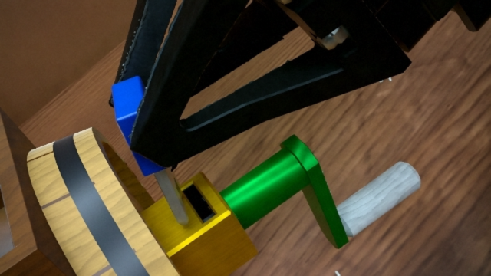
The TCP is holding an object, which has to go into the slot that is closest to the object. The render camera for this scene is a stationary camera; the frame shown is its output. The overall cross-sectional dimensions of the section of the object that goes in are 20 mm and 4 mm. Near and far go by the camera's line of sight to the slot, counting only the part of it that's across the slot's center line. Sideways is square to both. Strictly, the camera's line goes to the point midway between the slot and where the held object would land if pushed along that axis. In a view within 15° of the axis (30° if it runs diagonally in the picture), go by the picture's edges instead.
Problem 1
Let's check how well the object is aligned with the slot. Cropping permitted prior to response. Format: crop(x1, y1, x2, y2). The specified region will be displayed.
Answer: crop(70, 26, 320, 276)
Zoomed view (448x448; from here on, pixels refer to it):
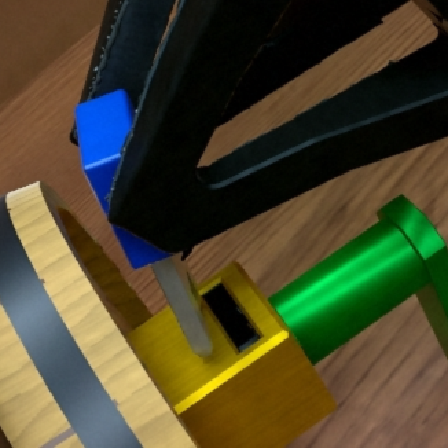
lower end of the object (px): x=199, y=327
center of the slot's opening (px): x=228, y=313
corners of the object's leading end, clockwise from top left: x=185, y=299, x=199, y=294, x=215, y=356, x=200, y=361
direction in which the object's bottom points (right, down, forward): [0.25, 0.75, 0.61]
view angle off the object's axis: 49 degrees
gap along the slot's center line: 1.5 mm
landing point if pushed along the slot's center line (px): x=203, y=331
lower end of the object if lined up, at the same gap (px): x=225, y=309
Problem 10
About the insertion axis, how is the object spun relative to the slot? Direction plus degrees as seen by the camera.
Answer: CW 12°
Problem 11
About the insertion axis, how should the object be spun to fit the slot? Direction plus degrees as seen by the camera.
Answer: CCW 12°
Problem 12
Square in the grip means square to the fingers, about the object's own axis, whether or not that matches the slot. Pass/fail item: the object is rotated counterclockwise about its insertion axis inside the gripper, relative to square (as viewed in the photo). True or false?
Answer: False
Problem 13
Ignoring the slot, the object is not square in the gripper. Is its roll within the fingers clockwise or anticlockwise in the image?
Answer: Clockwise
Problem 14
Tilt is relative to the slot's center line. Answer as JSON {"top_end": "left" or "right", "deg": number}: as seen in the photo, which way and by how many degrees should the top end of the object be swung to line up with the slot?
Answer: {"top_end": "left", "deg": 8}
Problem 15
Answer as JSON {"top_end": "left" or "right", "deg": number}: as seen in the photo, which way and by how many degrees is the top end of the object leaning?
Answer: {"top_end": "right", "deg": 8}
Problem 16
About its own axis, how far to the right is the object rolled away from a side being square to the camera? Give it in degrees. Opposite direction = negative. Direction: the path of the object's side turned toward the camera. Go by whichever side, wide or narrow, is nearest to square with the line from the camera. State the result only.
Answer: -8
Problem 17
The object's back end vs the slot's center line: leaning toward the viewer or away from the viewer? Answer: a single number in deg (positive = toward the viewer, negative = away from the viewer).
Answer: 0
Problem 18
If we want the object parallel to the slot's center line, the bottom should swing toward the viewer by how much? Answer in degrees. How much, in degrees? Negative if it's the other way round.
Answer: 0
